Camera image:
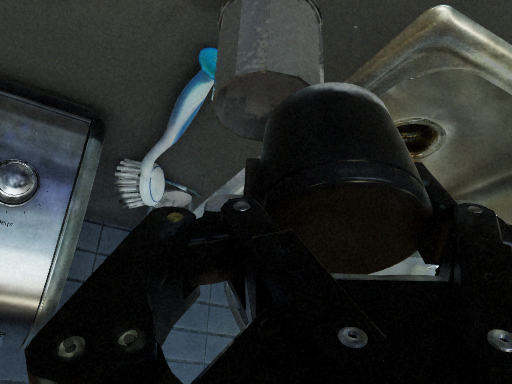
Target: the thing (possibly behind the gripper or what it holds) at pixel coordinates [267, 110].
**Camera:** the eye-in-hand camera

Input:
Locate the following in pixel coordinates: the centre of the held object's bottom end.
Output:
x=326, y=132
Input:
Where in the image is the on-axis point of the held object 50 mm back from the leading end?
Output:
x=339, y=234
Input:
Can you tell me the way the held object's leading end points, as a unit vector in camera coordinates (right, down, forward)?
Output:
[0.01, -0.77, 0.64]
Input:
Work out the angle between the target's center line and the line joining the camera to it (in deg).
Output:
52°
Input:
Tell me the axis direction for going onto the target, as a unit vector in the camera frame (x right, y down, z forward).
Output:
[0.05, -0.89, 0.46]
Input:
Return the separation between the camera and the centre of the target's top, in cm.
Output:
19.2 cm
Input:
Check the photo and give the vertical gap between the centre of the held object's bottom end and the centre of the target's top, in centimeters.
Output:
1.4 cm
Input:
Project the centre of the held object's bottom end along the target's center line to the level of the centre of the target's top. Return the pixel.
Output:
x=325, y=104
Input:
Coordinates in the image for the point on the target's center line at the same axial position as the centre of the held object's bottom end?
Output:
x=266, y=137
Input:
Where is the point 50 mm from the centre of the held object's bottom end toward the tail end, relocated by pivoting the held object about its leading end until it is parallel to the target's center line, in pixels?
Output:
x=330, y=248
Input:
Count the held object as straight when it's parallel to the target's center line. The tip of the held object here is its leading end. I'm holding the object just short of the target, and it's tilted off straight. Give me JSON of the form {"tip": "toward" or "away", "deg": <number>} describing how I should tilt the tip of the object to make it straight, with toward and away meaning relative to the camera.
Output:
{"tip": "toward", "deg": 12}
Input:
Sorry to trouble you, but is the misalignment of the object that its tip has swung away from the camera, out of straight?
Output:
Yes
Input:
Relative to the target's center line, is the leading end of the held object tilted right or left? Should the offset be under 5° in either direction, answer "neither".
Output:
neither
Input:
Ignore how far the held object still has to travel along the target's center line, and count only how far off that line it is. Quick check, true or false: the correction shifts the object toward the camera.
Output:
False
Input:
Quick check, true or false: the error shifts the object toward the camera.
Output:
True
